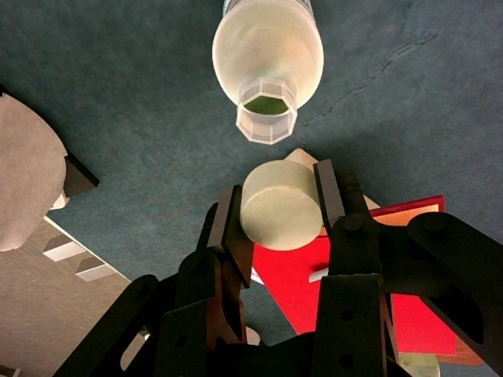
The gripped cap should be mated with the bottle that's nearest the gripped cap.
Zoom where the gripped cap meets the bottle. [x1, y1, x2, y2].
[160, 50, 400, 290]
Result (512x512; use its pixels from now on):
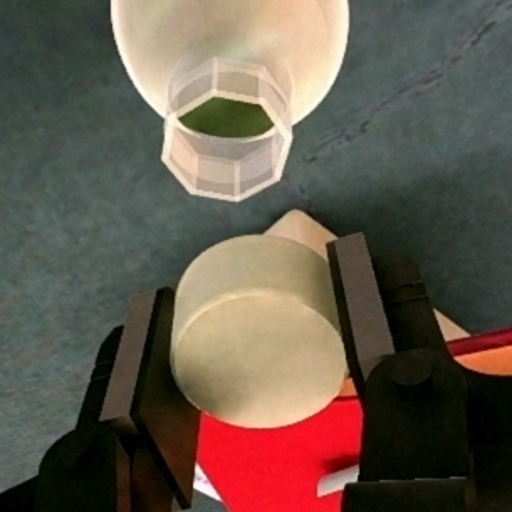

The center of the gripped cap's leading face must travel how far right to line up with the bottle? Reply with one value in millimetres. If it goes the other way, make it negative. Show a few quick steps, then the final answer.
Leading end at (258, 308), bottle at (225, 149)
Gap along the axis ≈ 26.6 mm
Pushed straight on, it lands at (256, 220)
Its miss has a component of 31.3 px right
Scale that way ≈ 4.88 px/mm
Offset = 31.3 / 4.88 = 6.4 mm
So: -6.4

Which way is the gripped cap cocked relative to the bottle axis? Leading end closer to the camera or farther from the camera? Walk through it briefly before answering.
If it were straight, the gripped cap would be seen about 45° from end-on
It's seen about 35° from end-on
Its tail end leans 45 - 35 = 10° closer to the camera, so its leading end points farther from the camera
So: Farther

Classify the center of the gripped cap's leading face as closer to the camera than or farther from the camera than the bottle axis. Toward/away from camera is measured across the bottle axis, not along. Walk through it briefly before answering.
Leading end at (258, 308), bottle at (225, 149)
Gap along the axis ≈ 26.6 mm
Pushed straight on, it lands at (256, 220)
Its miss has a component of 71.1 px farther from the camera
Scale that way ≈ 4.0 px/mm
Offset = 71.1 / 4.0 = 17.8 mm
So: Farther

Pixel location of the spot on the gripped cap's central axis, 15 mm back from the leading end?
(259, 358)

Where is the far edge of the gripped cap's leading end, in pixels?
(257, 373)

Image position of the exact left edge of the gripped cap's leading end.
(174, 307)

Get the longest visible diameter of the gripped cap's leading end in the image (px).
169 px

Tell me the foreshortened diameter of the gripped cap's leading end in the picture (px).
138 px

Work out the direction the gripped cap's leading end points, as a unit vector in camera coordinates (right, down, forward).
[0.06, -0.55, 0.83]

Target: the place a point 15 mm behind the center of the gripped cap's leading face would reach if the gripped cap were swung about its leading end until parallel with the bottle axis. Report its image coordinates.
(260, 370)
